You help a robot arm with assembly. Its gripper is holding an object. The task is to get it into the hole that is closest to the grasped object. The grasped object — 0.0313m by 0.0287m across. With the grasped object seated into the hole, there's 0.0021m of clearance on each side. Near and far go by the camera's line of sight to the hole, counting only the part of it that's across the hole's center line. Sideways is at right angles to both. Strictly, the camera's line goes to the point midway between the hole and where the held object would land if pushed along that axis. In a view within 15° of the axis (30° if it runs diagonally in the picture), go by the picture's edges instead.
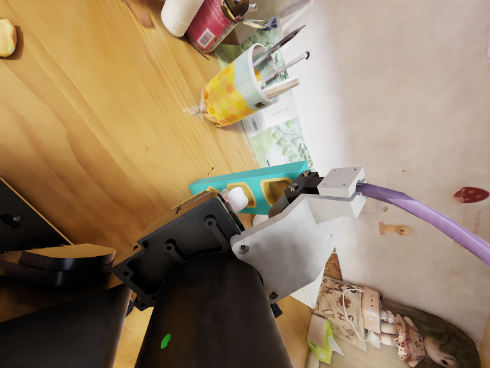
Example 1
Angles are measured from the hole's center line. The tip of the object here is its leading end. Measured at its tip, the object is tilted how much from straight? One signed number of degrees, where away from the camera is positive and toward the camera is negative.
-5°
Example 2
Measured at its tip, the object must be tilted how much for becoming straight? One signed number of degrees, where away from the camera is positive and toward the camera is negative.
+5°
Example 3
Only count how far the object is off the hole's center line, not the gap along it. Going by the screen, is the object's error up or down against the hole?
The error is up on the screen.
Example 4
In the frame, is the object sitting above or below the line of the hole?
Above
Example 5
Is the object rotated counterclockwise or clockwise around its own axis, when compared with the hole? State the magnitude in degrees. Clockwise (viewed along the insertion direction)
counterclockwise, 5 degrees
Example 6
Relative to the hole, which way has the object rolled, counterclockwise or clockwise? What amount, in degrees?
counterclockwise, 5 degrees
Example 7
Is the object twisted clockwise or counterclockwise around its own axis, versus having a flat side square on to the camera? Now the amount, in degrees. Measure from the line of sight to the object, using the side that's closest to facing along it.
clockwise, 24 degrees
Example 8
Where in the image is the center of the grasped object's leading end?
(237, 194)
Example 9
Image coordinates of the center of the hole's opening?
(241, 195)
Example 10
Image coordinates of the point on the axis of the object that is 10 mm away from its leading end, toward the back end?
(232, 199)
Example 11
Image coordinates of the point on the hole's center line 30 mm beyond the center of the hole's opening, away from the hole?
(227, 209)
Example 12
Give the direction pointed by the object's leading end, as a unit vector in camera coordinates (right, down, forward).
[0.58, -0.55, 0.60]
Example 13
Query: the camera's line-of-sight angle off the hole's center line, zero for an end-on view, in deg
52 degrees
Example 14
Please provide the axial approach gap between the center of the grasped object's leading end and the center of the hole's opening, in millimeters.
5 mm
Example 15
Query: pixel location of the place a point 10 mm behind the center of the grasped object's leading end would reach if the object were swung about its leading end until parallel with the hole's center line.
(233, 199)
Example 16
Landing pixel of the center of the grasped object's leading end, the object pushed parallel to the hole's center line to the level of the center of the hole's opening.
(239, 192)
